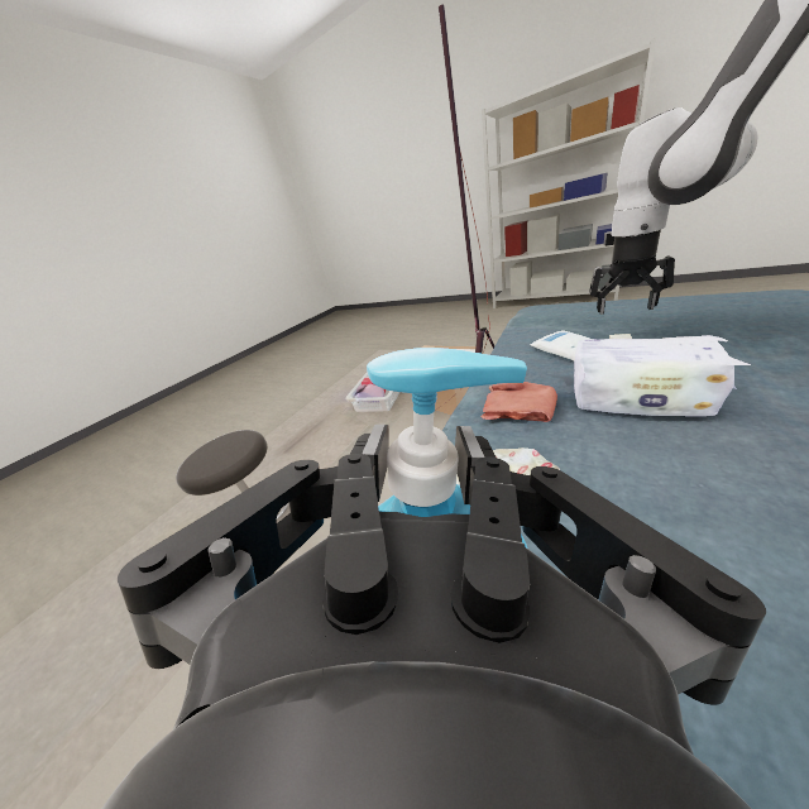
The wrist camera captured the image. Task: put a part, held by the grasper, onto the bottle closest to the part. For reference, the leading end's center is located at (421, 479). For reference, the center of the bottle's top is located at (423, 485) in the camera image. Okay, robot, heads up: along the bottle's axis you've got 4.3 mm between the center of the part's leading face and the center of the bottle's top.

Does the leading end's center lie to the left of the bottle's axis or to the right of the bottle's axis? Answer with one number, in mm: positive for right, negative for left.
-0.3
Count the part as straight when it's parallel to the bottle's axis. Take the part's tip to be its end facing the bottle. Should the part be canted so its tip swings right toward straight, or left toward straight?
Right
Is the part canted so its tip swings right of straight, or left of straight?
Left
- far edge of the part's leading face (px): (416, 457)
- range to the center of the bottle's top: 16.6 cm
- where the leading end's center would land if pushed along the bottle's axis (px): (423, 485)
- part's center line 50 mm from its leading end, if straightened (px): (401, 398)
